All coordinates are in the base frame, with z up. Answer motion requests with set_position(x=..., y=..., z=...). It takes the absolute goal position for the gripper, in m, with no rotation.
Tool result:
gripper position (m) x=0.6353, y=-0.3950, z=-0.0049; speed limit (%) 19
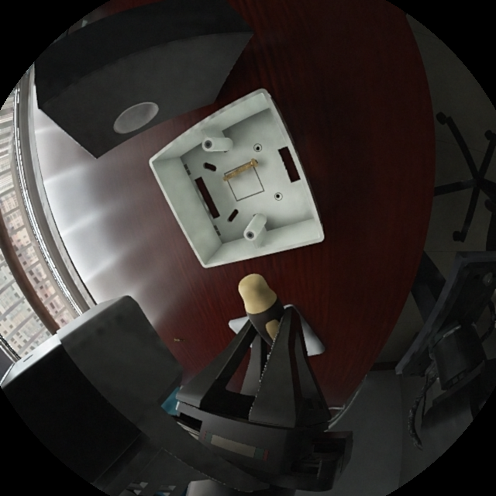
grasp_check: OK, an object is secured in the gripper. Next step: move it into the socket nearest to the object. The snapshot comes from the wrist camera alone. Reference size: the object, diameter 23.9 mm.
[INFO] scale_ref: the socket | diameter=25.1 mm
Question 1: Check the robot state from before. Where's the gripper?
x=0.6353, y=-0.3950, z=-0.0049
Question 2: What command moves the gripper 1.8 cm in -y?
set_position(x=0.6353, y=-0.4130, z=-0.0049)
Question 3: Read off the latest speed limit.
19%
